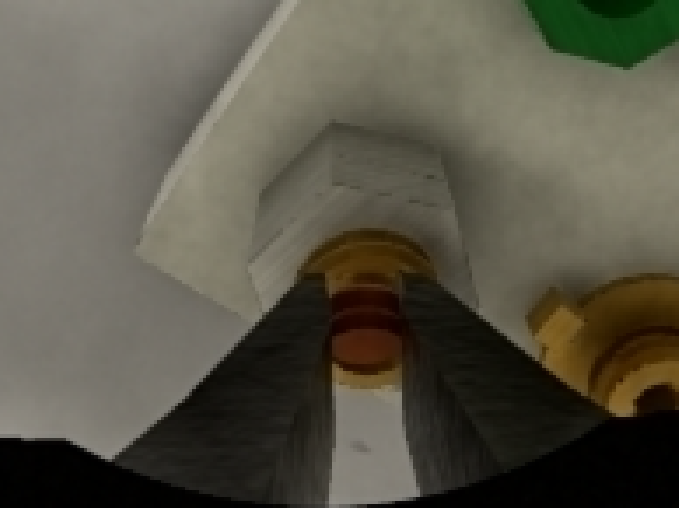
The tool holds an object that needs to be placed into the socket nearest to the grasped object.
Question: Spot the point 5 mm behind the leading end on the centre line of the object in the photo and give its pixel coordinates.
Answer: (364, 333)
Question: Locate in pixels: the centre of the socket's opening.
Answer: (368, 332)
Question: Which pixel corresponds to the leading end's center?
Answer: (363, 302)
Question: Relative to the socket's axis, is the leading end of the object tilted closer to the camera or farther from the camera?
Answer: closer
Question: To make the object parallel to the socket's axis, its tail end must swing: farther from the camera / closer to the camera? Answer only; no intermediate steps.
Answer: closer
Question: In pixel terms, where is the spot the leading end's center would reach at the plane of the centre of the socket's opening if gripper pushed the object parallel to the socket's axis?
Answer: (362, 283)
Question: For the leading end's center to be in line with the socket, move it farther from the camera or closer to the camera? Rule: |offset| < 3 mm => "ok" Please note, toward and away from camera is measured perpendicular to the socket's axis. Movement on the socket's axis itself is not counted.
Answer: farther
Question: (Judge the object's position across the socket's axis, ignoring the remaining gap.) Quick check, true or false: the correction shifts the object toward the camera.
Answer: False
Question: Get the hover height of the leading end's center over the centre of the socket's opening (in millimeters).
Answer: 6.0
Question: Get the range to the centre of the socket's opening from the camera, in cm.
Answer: 14.8 cm
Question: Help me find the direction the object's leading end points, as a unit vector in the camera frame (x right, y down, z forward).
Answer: [-0.06, -0.84, 0.54]
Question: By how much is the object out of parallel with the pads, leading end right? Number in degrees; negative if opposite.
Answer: 0
